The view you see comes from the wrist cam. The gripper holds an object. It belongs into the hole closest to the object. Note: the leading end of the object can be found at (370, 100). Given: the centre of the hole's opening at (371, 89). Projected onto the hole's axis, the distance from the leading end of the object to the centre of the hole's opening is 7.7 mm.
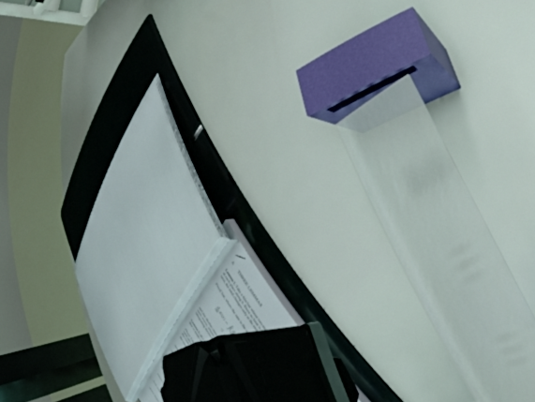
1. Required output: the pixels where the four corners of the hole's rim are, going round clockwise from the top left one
(326, 109), (413, 65), (418, 70), (333, 112)

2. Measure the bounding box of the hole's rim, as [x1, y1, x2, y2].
[326, 65, 418, 112]

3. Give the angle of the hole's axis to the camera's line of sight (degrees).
67 deg

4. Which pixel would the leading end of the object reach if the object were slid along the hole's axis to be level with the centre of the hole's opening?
(365, 86)

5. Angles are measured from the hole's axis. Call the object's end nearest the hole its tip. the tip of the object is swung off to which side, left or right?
left

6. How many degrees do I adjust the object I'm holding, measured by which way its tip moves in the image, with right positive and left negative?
7°

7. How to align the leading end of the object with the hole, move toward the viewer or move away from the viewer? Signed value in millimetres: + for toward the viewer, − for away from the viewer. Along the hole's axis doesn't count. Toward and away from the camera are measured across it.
-5.9

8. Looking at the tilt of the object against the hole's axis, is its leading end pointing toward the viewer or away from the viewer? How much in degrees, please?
Away, 1 deg

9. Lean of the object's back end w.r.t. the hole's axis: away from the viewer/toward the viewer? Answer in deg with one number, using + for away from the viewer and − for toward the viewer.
-1

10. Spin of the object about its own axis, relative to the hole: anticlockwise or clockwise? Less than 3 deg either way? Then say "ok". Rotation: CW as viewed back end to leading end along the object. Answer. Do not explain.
Anticlockwise

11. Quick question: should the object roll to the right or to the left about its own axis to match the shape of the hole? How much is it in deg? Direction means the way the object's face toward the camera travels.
Right, 4 deg

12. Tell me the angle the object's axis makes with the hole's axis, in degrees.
7 deg
